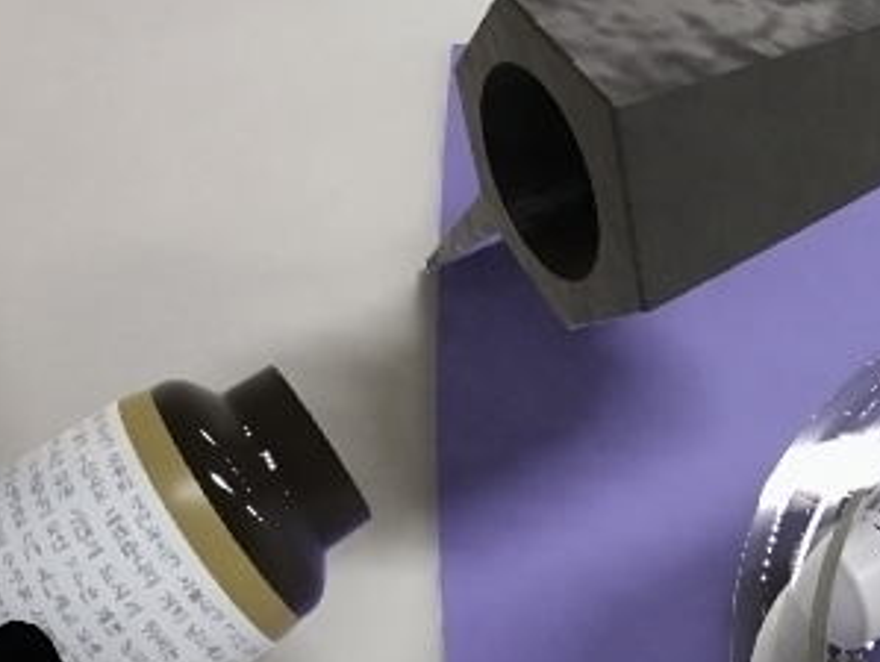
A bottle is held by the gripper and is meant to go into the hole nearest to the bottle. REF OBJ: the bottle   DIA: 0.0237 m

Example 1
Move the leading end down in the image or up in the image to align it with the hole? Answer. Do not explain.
up

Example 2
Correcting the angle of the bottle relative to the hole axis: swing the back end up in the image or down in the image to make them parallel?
up

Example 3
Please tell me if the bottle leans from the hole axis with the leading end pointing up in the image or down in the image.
up

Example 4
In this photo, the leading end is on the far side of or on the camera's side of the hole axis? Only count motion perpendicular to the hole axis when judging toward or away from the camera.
camera's side

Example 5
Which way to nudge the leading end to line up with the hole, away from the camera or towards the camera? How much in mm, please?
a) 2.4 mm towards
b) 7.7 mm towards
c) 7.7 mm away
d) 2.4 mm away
c

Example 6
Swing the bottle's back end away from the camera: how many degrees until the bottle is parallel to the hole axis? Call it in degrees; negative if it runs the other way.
7

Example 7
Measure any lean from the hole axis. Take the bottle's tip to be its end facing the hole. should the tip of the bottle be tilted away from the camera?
no

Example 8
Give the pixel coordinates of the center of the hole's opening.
(533, 174)

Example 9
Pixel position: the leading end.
(318, 443)

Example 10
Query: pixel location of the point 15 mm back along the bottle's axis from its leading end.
(179, 533)

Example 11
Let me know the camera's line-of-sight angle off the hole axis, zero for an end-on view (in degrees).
67

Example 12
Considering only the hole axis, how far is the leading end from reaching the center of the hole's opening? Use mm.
32.5 mm

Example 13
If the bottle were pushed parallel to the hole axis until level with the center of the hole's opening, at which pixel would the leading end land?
(620, 298)

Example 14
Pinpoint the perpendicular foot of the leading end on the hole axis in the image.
(250, 286)
